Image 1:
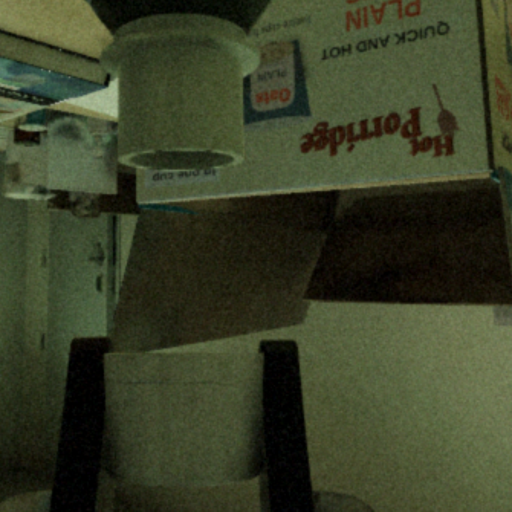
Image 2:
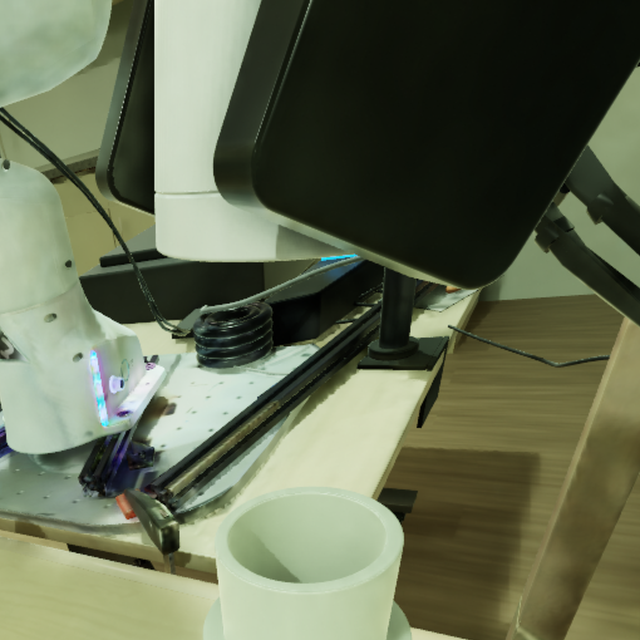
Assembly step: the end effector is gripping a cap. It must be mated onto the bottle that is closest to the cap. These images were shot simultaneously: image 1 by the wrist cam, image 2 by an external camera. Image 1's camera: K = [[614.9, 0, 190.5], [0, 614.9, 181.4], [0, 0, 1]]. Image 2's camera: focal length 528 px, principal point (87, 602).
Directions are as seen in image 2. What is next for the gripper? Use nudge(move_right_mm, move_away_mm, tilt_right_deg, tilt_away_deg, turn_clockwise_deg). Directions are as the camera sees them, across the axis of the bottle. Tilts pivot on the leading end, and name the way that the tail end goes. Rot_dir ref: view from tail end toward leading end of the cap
nudge(-0.1, 0.2, -6, -4, 0)
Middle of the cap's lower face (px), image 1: (184, 352)
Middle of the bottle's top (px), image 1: (181, 161)
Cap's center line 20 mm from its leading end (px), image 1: (184, 466)
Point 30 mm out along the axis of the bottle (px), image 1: (182, 314)
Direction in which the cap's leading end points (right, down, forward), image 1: [0.00, -0.96, 0.26]
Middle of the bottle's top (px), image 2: (303, 533)
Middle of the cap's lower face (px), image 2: (313, 230)
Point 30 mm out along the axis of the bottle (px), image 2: (310, 308)
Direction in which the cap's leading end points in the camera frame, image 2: [0.12, 0.76, 0.64]
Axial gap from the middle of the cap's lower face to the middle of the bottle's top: 37 mm
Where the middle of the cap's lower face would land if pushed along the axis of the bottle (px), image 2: (304, 534)
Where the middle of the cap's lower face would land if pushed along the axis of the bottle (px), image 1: (182, 161)
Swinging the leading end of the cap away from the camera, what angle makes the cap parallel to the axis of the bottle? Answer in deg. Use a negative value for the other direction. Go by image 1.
-7
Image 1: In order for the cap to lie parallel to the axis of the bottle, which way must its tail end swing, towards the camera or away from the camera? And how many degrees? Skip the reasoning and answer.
Away, 7°
